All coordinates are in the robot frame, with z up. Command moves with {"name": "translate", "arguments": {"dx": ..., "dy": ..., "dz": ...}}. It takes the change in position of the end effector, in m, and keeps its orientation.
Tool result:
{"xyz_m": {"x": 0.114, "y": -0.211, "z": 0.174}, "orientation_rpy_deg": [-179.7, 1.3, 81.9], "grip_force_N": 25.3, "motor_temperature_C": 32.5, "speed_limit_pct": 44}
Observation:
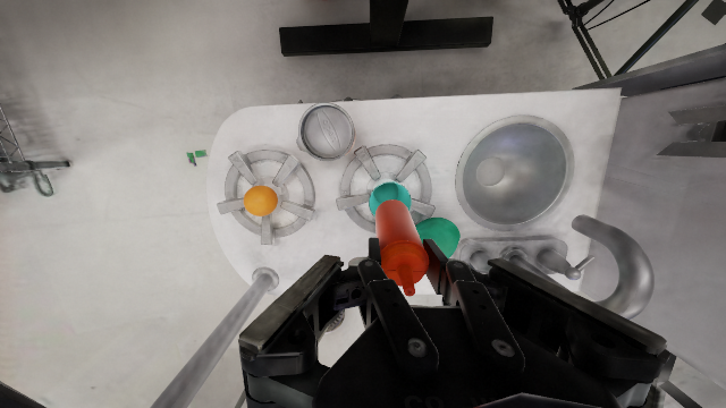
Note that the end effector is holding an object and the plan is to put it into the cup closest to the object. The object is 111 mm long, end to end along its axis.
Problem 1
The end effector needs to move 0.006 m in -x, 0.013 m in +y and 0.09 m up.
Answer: {"name": "translate", "arguments": {"dx": -0.006, "dy": 0.013, "dz": 0.090}}
